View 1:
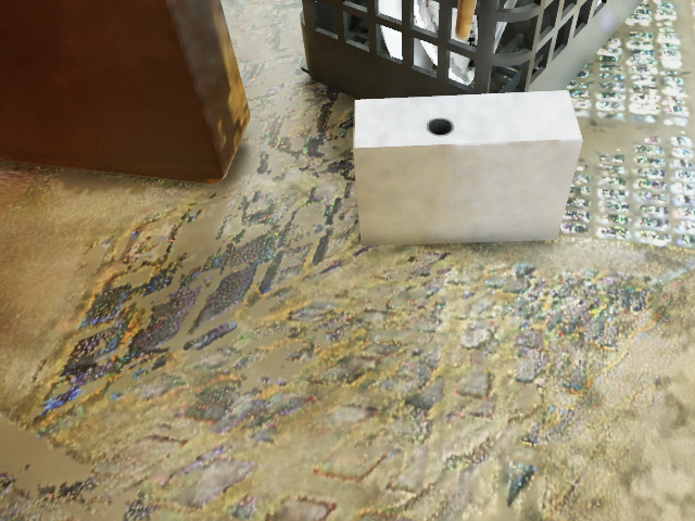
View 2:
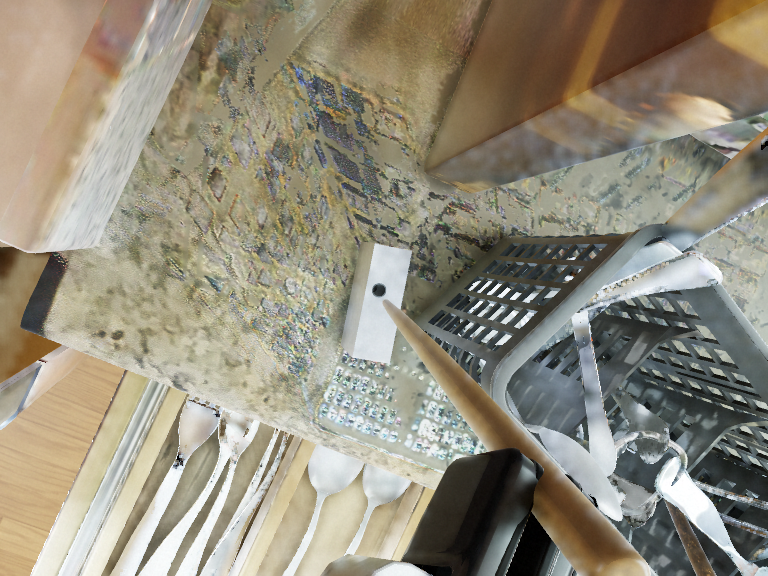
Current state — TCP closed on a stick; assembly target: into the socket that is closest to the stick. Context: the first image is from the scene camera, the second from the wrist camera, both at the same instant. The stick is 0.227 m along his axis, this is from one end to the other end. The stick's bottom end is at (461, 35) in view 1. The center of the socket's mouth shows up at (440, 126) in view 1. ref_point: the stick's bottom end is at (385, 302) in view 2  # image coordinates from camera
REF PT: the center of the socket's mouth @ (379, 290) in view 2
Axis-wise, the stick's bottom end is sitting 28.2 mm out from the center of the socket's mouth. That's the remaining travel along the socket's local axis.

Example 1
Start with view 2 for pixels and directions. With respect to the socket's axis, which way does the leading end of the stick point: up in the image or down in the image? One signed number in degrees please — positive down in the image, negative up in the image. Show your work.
Leading end at (385, 302)
50 mm back along its center line: (403, 323)
If it were straight, that would be at (413, 315)
The difference has a component of 7.9 px down in the image
At about 2.62 px/mm, that's 7.9 / 2.62 = 3.0 mm
Its tail end leans asin(3.0 / 50) = 3° that way, so its leading end points up in the image
Answer: -3

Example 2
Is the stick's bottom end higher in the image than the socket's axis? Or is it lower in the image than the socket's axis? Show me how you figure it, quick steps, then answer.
Leading end at (385, 302), socket at (379, 290)
Gap along the axis ≈ 28.2 mm
Pushed straight in, it lands at (373, 296)
Its miss has a component of 6.4 px down in the image
Scale that way ≈ 2.04 px/mm
Offset = 6.4 / 2.04 = 3.1 mm
Answer: lower

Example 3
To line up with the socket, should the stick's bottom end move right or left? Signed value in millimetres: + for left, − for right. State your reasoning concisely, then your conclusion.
Leading end at (385, 302), socket at (379, 290)
Gap along the axis ≈ 28.2 mm
Pushed straight in, it lands at (373, 296)
Its miss has a component of 5.5 px left
Scale that way ≈ 2.01 px/mm
Offset = 5.5 / 2.01 = 2.7 mm
Answer: -2.7
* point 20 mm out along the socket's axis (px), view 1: (443, 61)
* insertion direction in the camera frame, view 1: [0.07, 0.62, 0.78]
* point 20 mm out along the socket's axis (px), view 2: (387, 293)
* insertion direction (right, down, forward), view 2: [-0.21, -0.08, 0.98]
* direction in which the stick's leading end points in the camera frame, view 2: [-0.13, -0.14, 0.98]
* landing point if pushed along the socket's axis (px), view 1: (455, 131)
